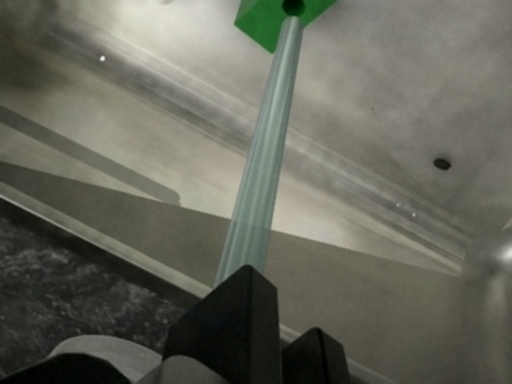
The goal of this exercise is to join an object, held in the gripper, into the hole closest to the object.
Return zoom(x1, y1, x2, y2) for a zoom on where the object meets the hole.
zoom(240, 0, 370, 130)
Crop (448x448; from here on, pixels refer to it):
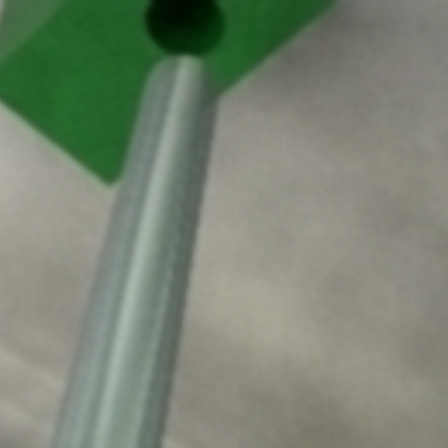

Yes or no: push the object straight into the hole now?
No. Swing the object's back end 21° to the far side, pivoting on its leading end. Move the object 1.6 mm left and 3.3 mm to the far side. Then slide it straight in.
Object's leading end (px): [182, 92]
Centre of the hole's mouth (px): [185, 23]
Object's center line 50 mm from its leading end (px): [152, 234]
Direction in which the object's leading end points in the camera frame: [0.12, -0.54, 0.83]
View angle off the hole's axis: 37°
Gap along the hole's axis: 18.8 mm
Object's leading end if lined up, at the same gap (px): [165, 109]
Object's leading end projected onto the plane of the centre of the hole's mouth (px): [201, 5]
